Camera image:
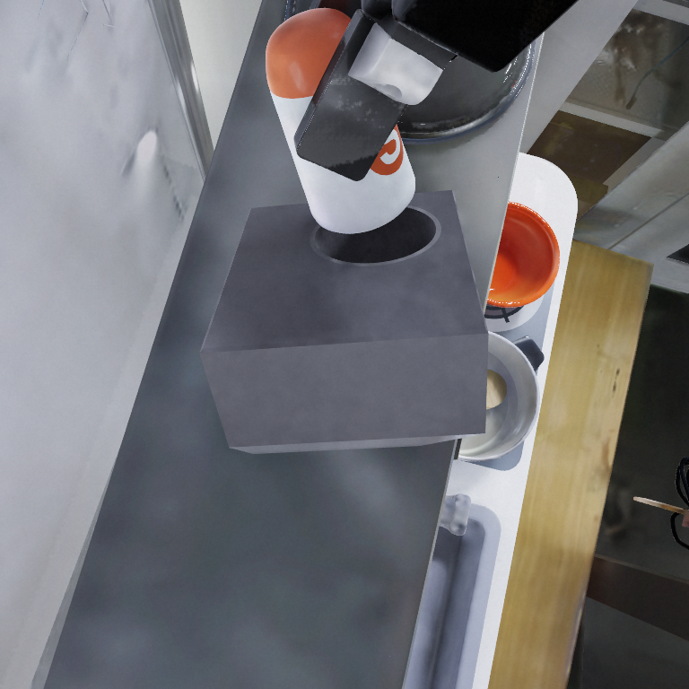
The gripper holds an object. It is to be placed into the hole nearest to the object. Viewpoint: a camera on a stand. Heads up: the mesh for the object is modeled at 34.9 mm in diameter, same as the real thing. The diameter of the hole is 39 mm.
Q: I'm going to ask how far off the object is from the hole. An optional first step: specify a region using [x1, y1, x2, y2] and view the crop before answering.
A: [180, 0, 580, 400]
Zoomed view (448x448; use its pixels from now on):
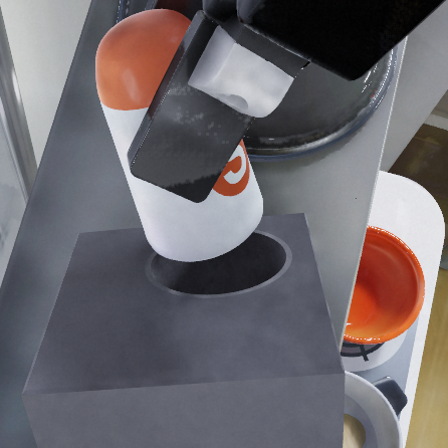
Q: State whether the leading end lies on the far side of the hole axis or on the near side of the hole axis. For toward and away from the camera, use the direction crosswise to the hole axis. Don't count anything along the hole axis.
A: Far side
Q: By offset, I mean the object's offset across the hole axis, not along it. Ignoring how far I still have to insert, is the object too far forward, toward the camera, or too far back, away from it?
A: It's too far back.
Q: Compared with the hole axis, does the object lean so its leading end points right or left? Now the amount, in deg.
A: 11 deg right
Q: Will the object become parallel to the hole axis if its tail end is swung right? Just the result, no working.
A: Yes
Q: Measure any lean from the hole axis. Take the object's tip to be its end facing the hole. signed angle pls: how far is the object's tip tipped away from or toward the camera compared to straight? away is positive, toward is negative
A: +11°
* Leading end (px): [206, 226]
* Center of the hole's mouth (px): [217, 260]
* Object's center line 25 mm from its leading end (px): [181, 152]
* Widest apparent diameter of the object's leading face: 114 px
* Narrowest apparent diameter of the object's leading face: 67 px
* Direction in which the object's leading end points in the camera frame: [0.29, 0.63, 0.72]
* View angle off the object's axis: 55 deg
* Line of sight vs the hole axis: 63 deg
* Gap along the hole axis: 6.9 mm
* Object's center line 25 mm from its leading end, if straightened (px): [198, 140]
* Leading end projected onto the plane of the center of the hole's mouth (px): [209, 247]
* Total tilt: 16 deg
